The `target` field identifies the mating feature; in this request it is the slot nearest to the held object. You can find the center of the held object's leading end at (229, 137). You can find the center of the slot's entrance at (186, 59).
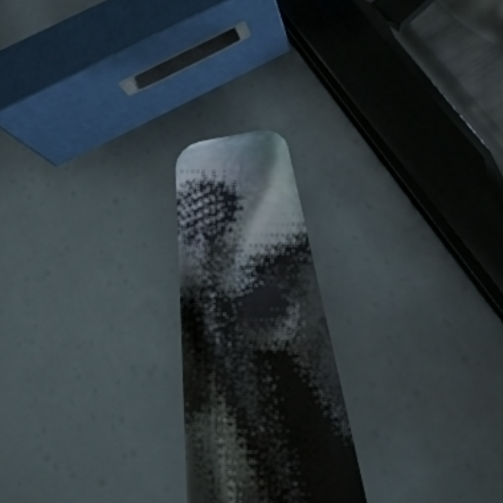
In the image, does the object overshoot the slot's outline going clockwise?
Yes.
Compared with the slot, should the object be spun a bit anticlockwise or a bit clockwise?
anticlockwise
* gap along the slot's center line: 32.1 mm
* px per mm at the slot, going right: 3.3
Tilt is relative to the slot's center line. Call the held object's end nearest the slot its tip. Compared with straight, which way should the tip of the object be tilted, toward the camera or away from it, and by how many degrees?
Toward the camera, 3°
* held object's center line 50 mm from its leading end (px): (255, 332)
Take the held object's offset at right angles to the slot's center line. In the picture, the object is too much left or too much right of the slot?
Too much right
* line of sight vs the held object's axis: 57 deg
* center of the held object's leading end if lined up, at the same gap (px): (222, 140)
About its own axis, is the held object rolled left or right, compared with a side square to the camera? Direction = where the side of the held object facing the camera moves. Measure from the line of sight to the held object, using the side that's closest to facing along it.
left
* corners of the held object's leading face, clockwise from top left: (185, 144), (273, 127), (273, 130), (186, 146)
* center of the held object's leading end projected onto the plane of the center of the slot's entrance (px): (193, 56)
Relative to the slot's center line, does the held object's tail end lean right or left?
left
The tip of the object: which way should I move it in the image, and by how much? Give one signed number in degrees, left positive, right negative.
14°
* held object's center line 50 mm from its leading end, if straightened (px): (310, 315)
